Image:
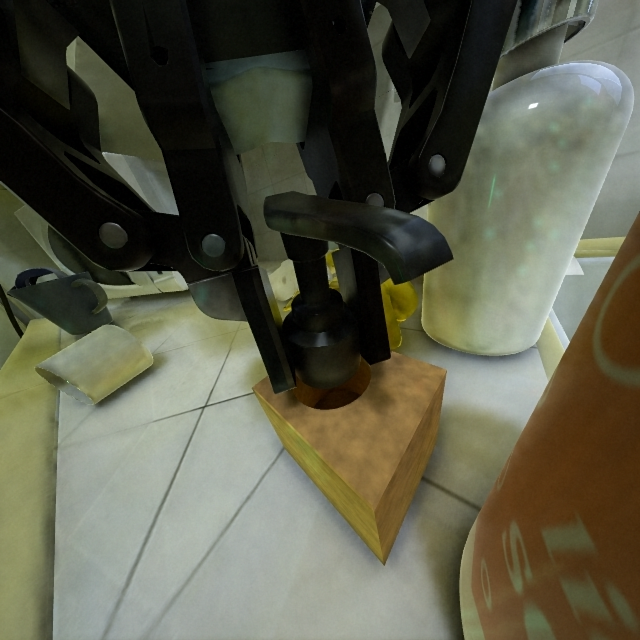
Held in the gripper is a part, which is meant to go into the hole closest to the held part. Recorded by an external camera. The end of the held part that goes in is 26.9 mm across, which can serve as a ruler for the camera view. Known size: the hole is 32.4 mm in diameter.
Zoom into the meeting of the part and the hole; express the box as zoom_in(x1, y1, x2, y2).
zoom_in(130, 190, 510, 570)
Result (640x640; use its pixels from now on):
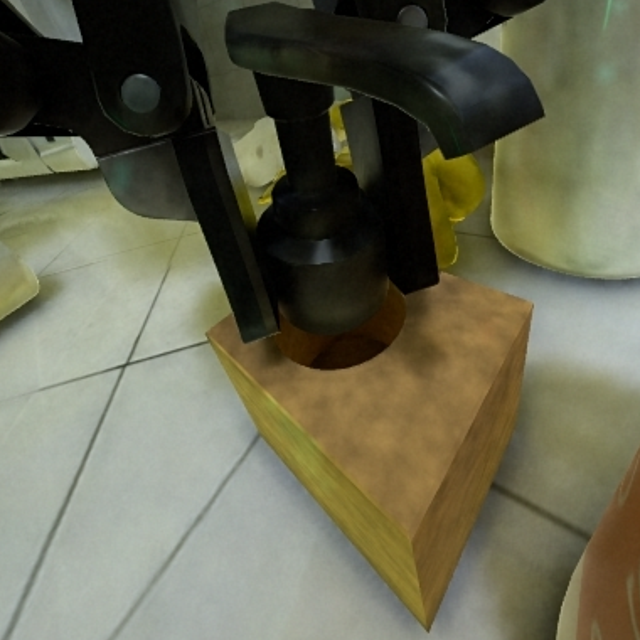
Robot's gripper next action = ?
Tilt the part's tail end 9° away from the viewer, pivoting on its lower end. Shift the part 2 mm toward the viewer. Then guide it straight in.
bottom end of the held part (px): (331, 285)
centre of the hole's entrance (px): (337, 309)
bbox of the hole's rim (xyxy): [272, 267, 405, 370]
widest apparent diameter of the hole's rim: 135 px
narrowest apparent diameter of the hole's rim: 100 px
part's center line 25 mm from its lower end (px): (313, 201)
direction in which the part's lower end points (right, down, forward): [0.16, 0.77, 0.61]
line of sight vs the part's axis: 40°
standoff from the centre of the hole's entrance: 6 mm
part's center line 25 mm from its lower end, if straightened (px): (308, 191)
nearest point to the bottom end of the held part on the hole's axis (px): (332, 291)
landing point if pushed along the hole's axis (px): (336, 303)
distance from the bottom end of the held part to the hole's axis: 2 mm
